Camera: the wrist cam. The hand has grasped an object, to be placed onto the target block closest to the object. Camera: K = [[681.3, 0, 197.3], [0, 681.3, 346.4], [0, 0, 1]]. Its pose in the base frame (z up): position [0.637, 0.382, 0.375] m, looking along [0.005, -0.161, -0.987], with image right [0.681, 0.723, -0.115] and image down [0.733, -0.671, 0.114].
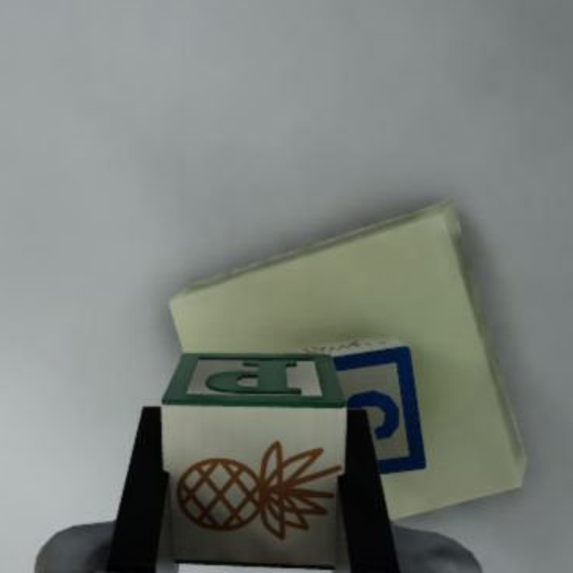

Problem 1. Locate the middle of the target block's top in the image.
(354,416)
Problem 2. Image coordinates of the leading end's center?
(255,422)
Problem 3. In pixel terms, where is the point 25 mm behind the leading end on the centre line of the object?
(253,475)
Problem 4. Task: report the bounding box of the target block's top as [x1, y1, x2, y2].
[281, 344, 428, 486]
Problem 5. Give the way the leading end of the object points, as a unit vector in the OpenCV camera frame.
[0.10, -0.25, 0.96]
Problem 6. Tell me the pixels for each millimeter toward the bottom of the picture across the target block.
4.2
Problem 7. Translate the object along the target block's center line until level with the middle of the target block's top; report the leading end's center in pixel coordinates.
(258,401)
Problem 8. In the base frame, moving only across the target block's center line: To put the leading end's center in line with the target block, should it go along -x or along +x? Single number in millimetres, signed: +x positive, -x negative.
18
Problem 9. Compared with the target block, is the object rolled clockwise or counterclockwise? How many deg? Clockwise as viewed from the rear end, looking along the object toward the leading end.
clockwise, 10 degrees
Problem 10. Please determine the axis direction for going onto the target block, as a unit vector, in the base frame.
[0.00, 0.00, -1.00]
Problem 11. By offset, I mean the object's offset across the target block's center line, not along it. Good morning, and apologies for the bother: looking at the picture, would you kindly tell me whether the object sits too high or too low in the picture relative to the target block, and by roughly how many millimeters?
Too high, by 3 mm
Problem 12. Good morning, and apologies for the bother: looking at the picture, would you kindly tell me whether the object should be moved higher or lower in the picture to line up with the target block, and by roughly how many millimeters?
Lower, by 3 mm
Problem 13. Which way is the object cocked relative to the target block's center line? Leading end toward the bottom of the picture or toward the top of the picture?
up
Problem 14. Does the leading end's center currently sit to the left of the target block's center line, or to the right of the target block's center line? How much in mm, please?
left, 22 mm
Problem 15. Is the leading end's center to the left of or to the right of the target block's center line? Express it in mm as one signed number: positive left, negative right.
22
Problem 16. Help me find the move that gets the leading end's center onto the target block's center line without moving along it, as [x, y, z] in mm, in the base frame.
[17.7, 14.2, 0.0]
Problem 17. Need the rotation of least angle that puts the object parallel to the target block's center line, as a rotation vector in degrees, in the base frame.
[-5, -6, 0]
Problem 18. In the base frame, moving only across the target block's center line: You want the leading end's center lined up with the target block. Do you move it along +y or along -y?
+y
